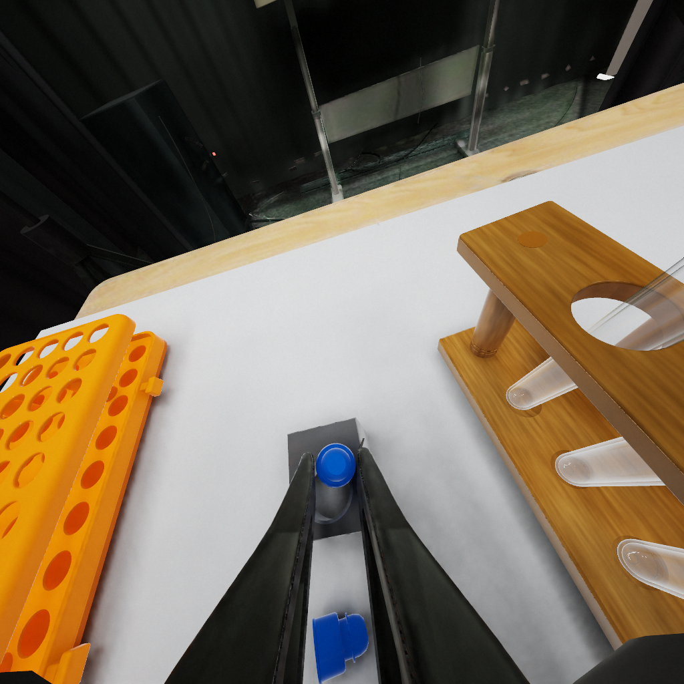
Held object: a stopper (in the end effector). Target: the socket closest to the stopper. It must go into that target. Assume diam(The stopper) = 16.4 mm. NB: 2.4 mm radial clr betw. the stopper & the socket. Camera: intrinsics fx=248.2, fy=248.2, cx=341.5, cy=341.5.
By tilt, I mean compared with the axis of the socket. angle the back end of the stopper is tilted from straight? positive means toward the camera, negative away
+17°
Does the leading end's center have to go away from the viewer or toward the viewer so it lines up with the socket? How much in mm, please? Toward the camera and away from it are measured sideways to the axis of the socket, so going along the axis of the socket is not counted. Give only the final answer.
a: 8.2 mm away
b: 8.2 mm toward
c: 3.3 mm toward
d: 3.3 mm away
d
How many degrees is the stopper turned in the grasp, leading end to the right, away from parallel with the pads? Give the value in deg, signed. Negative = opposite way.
-1
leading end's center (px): x=335, y=465
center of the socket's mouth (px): x=325, y=489
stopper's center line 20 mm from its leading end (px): x=336, y=464
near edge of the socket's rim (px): x=349, y=496
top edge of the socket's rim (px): x=331, y=461
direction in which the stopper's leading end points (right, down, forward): [-0.04, 0.46, 0.89]
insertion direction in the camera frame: [0.24, 0.52, 0.82]
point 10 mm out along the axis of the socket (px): x=317, y=488
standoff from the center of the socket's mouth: 4.0 mm
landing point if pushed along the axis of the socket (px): x=337, y=466
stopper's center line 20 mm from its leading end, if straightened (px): x=320, y=458
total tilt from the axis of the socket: 17°
